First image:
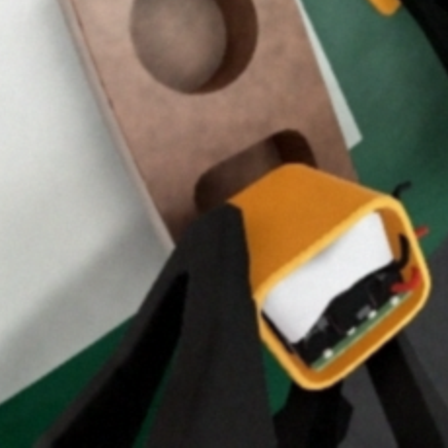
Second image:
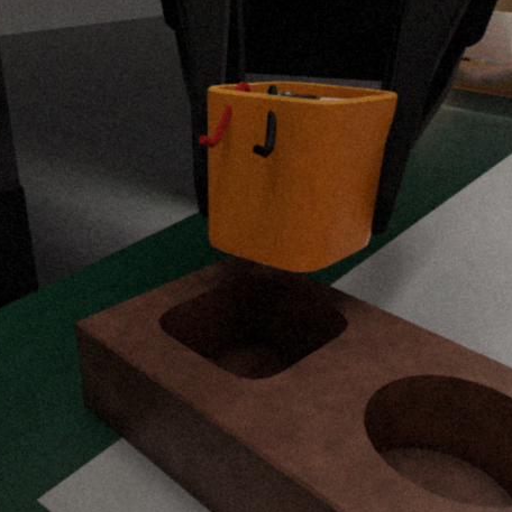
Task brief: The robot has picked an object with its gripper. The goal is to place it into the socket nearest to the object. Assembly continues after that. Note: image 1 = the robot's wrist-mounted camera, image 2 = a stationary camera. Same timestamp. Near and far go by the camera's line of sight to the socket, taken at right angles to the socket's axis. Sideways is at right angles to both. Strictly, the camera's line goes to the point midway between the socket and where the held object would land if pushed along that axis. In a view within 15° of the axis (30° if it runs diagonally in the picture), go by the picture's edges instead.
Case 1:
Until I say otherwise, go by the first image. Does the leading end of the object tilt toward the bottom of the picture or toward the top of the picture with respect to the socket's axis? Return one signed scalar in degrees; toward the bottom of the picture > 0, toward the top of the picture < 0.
-7
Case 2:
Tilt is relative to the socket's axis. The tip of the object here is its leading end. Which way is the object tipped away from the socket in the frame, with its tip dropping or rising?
rising
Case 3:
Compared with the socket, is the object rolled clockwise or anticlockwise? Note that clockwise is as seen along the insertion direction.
Anticlockwise
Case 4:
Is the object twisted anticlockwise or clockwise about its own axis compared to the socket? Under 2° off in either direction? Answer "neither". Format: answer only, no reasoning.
Anticlockwise
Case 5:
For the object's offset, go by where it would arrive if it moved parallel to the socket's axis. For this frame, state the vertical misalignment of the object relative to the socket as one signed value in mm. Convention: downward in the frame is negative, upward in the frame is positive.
-7.0 mm
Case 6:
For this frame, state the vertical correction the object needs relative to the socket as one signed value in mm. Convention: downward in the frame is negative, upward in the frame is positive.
+7.0 mm
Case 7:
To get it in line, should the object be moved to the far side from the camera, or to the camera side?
To the far side from the camera, 6.7 mm.
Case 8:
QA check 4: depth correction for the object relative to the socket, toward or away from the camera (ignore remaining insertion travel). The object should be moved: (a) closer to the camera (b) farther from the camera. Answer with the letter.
b
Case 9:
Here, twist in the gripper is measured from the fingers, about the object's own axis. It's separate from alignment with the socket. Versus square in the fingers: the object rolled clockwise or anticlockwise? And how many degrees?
Clockwise, 29°
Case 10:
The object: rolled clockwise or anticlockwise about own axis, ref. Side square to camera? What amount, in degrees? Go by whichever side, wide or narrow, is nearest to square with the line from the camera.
Clockwise, 17°
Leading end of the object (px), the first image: (269, 236)
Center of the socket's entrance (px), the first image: (268, 205)
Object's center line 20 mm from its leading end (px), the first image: (313, 270)
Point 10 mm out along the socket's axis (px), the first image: (287, 213)
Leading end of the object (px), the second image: (289, 245)
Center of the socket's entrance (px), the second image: (253, 320)
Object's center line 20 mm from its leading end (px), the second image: (297, 158)
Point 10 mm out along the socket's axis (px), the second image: (256, 284)
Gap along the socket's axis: 17.0 mm
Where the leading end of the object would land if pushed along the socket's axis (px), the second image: (283, 308)
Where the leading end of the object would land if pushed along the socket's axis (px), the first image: (238, 219)
